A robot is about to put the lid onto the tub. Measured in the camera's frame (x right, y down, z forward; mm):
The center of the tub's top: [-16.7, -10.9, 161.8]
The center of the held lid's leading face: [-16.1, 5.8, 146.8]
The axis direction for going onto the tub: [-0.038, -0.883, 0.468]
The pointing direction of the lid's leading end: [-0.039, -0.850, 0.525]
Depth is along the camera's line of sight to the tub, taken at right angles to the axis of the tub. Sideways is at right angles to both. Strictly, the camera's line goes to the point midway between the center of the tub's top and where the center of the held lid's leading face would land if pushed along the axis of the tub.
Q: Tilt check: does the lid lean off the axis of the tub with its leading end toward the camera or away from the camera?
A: Away
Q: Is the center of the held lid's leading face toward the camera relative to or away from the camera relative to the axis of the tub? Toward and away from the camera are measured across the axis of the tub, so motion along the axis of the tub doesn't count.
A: Toward
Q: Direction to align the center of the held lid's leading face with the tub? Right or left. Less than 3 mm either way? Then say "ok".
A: ok
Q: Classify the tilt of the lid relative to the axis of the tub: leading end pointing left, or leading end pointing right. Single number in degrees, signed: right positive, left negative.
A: 0
